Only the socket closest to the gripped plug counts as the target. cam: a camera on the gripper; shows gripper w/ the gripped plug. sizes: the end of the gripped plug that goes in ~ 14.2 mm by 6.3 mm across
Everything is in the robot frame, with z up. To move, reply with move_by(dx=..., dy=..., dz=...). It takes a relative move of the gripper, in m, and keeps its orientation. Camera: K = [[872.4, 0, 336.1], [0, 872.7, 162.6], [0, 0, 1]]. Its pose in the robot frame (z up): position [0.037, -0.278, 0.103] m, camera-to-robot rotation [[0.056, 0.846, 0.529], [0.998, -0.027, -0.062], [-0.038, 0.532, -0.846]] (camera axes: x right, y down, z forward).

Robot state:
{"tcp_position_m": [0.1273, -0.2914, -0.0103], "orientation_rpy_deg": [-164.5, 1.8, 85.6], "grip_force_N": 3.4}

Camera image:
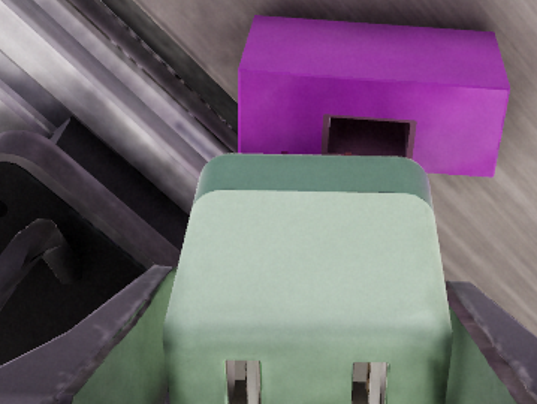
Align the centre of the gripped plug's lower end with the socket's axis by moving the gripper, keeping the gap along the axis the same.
move_by(dx=-0.0042, dy=0.0107, dz=0.0000)

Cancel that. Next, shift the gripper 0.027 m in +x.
move_by(dx=0.0270, dy=0.0000, dz=0.0000)
